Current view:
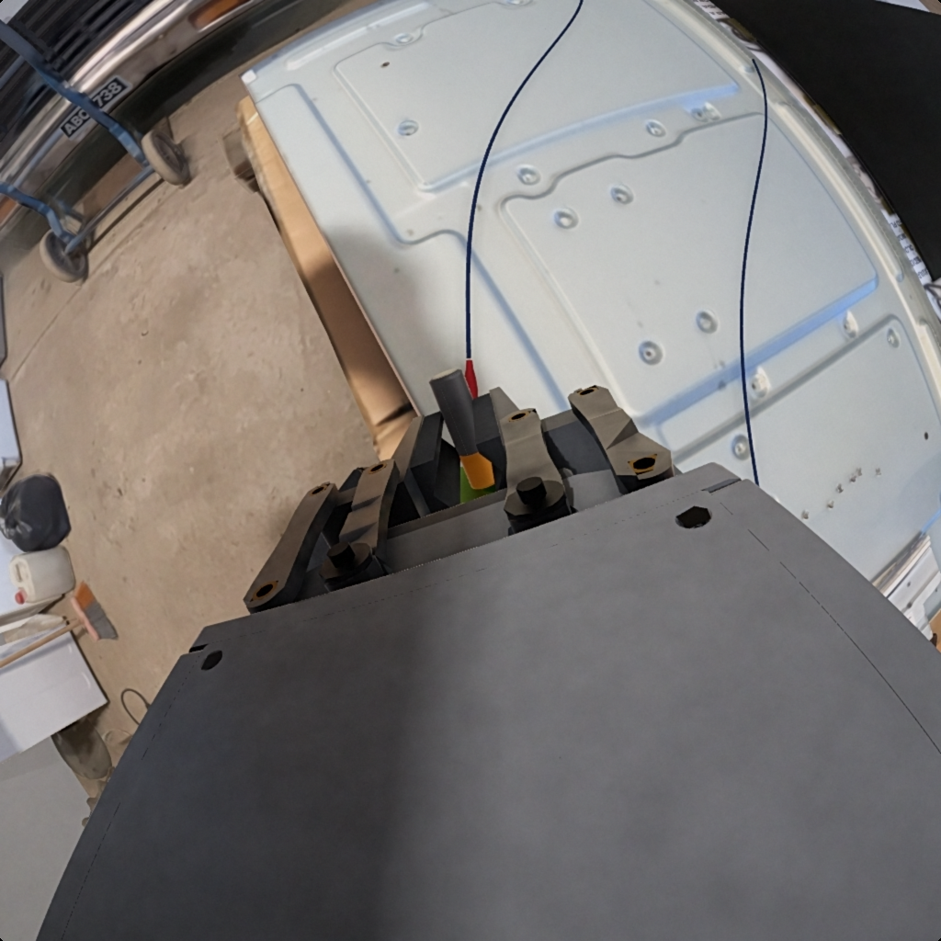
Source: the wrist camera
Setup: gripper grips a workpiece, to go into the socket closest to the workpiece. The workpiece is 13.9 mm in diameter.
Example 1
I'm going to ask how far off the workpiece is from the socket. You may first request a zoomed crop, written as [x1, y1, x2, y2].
[400, 350, 600, 550]
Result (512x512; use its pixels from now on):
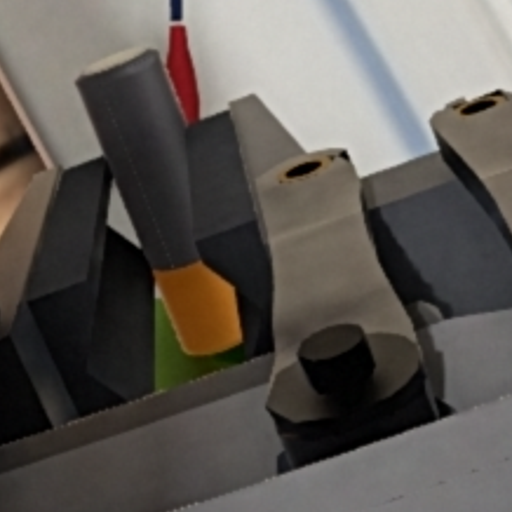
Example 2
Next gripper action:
Tilt the workpiece's rear end 3 deg to the right and 9 deg nearer to the camera, pivoting on its leading end. Shift the workpiece 5 mm to the right and 2 mm further from the camera. Then guide it straight in.
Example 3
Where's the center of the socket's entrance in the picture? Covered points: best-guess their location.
x=250, y=332
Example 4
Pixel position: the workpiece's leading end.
x=225, y=342
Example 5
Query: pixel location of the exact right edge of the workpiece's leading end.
x=260, y=329
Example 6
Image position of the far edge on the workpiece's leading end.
x=221, y=328
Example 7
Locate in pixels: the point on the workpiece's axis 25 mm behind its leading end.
x=172, y=207
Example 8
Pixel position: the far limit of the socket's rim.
x=242, y=307
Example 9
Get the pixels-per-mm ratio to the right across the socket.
5.9
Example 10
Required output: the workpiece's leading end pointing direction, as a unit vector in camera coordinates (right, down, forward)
[0.35, 0.87, 0.36]
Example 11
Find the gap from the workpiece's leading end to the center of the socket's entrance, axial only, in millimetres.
1 mm
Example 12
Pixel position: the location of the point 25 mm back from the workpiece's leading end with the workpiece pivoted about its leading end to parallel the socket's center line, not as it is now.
x=181, y=214
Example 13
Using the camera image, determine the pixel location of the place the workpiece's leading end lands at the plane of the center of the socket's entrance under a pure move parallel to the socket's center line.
x=227, y=347
